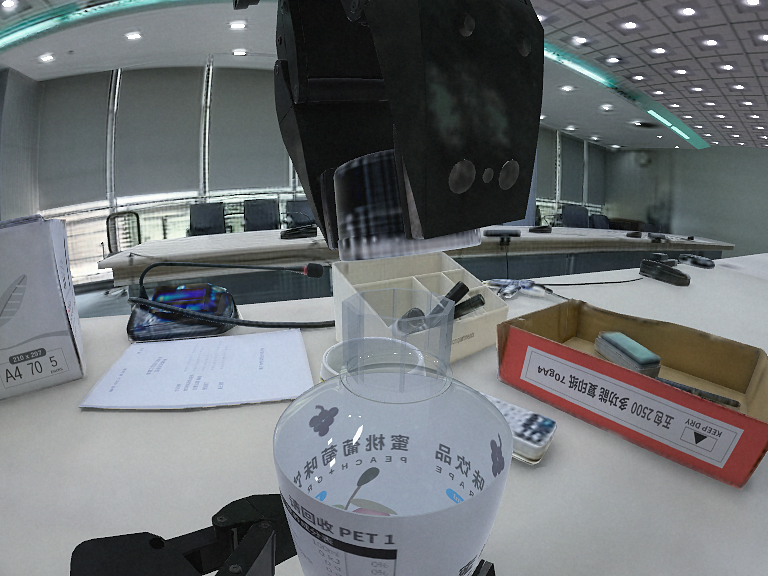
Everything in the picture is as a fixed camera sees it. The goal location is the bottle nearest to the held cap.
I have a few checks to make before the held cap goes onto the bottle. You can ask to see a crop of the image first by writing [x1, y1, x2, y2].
[310, 190, 550, 430]
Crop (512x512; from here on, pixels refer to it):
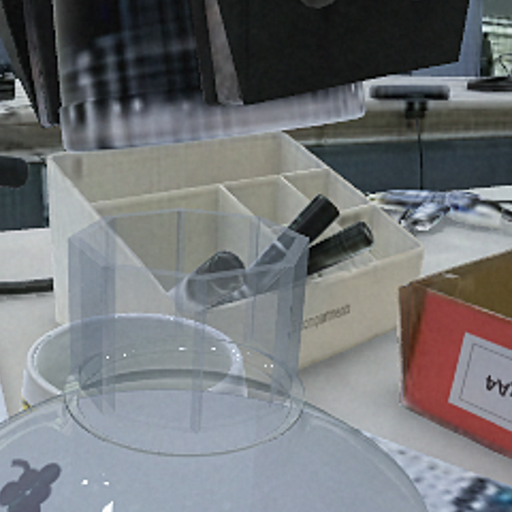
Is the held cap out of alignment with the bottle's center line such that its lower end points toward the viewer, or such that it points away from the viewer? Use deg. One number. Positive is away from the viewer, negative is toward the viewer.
-6
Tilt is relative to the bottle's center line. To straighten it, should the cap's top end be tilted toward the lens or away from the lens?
Toward the lens, 6 degrees.
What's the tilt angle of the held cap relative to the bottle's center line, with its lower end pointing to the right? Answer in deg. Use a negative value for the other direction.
8
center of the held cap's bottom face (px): (215, 131)
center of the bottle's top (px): (191, 237)
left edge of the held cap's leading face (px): (67, 150)
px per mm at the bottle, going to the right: 9.2
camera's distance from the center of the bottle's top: 7.9 cm
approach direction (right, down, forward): [-0.01, 0.97, 0.25]
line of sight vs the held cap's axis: 88 deg
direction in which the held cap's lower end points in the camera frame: [0.13, 0.98, 0.13]
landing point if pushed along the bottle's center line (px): (212, 236)
